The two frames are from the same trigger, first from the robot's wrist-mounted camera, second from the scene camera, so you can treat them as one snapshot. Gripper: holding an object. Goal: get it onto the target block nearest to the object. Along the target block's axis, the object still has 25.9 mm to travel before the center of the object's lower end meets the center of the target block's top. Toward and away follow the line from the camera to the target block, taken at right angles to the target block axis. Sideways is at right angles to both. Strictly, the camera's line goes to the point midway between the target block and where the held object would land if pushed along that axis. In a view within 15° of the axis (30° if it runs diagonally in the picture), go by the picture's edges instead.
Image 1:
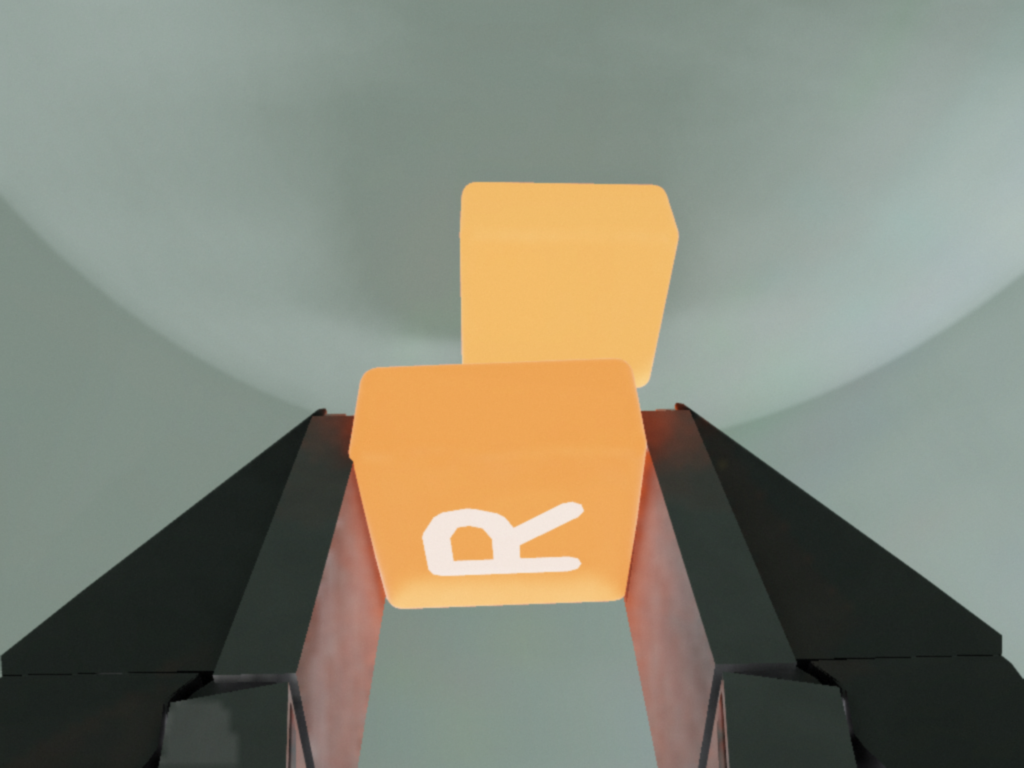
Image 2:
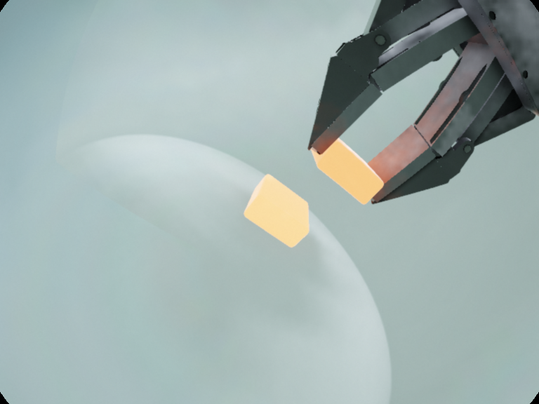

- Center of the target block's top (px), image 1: (563, 318)
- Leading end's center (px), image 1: (501, 445)
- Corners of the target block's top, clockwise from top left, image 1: (460, 230), (682, 233), (649, 392), (463, 391)
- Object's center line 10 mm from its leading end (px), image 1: (502, 509)
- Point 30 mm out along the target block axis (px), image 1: (580, 470)
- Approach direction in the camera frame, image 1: [-0.02, -0.69, 0.73]
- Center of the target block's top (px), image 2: (287, 199)
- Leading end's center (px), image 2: (335, 174)
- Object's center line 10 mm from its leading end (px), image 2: (348, 160)
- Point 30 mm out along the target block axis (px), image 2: (326, 156)
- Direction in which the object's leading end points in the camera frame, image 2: [-0.59, 0.69, 0.43]
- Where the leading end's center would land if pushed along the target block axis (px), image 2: (302, 210)
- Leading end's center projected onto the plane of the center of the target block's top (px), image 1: (499, 317)

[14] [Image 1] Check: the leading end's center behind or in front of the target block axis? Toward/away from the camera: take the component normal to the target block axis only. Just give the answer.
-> In front

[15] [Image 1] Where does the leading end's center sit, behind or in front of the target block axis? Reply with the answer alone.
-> In front

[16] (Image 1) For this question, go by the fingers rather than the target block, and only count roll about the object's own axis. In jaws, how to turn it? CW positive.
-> +2°

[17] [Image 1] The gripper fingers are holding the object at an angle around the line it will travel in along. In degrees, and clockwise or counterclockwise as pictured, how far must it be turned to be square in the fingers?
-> 2 degrees, clockwise

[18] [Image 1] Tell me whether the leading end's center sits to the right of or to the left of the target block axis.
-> Left

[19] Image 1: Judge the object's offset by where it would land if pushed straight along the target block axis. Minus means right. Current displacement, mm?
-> 9.7 mm

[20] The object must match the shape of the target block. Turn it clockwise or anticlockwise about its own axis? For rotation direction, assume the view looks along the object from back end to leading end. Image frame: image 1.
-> Clockwise
